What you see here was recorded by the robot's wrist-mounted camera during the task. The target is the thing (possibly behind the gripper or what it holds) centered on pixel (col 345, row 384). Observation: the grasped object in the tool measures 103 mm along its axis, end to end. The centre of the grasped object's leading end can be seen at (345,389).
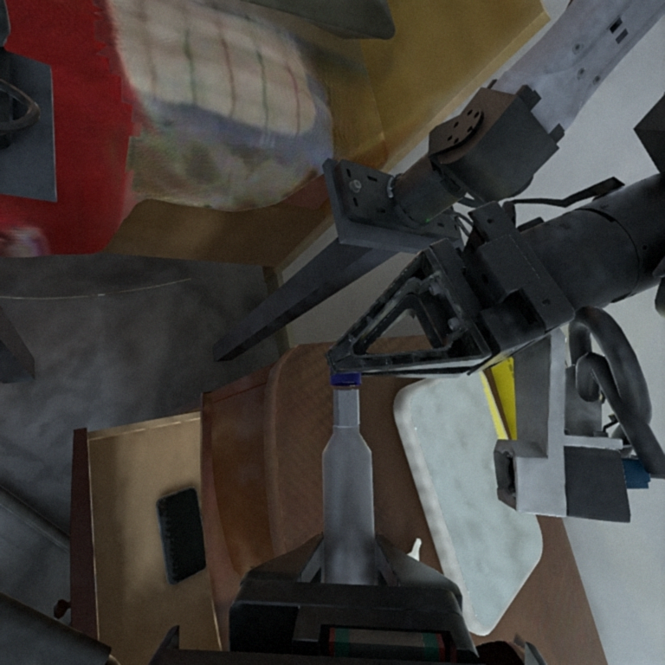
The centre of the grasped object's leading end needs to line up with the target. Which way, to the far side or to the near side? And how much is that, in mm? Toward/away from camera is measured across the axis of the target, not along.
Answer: Hard to tell from this view: probably between 0.0 mm and 18.0 mm to the far side. A closer look or another angle would help.
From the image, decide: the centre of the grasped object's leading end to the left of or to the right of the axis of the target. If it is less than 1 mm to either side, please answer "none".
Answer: none
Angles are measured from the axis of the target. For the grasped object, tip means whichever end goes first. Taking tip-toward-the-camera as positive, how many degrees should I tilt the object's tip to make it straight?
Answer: -9.3 degrees
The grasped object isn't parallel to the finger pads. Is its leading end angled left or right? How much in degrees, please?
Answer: Left, 1.5°
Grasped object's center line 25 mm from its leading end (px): (347,437)
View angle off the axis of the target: 82.8°
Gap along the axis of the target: 4.1 mm
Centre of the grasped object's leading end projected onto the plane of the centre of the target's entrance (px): (345,381)
